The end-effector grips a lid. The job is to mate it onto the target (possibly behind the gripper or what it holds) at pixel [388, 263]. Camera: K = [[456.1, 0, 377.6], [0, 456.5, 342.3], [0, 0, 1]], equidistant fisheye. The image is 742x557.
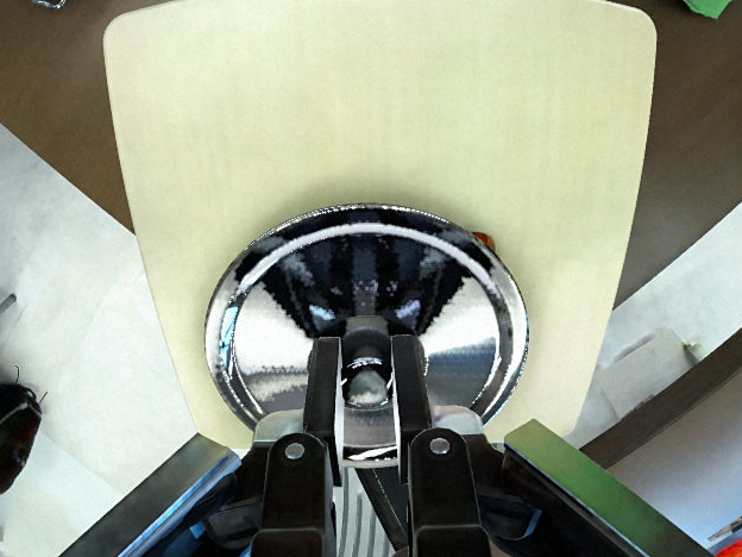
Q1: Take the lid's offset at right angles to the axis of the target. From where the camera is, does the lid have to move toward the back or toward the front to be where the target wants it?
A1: front
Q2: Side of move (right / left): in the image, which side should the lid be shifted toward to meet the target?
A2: Right
